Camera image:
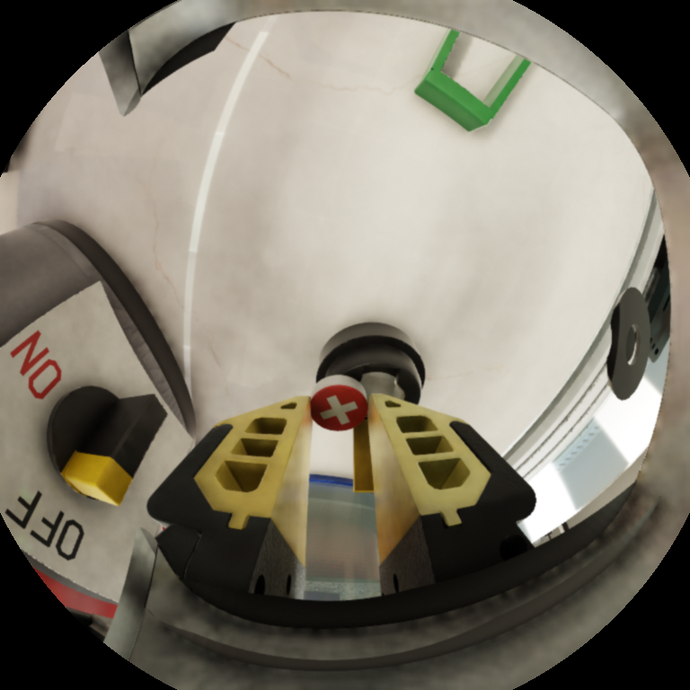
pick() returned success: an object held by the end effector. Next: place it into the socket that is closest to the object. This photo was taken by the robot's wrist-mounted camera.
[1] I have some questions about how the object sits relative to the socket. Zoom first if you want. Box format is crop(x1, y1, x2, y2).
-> crop(240, 240, 470, 470)
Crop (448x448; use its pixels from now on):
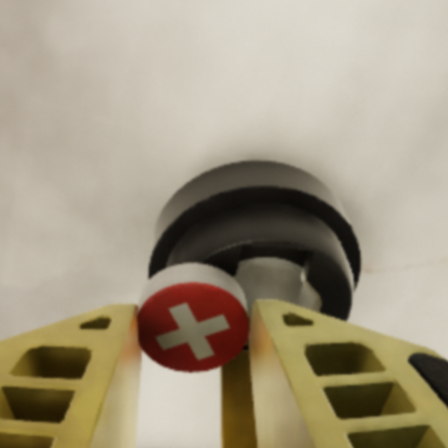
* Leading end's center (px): [191, 307]
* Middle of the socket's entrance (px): [263, 309]
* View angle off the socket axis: 43°
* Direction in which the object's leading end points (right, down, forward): [-0.03, -0.43, 0.90]
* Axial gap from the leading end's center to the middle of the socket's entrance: 5.4 mm
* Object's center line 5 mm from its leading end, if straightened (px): [191, 324]
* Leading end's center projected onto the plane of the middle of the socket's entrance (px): [191, 290]
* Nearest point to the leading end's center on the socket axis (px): [266, 325]
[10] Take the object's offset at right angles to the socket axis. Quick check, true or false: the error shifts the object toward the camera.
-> True
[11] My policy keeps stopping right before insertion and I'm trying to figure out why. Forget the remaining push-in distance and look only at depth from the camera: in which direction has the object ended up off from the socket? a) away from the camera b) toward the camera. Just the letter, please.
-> b
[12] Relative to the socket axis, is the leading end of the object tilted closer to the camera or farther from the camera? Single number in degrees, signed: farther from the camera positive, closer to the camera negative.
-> +5
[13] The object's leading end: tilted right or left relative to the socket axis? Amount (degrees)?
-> Left, 1°
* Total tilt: 6°
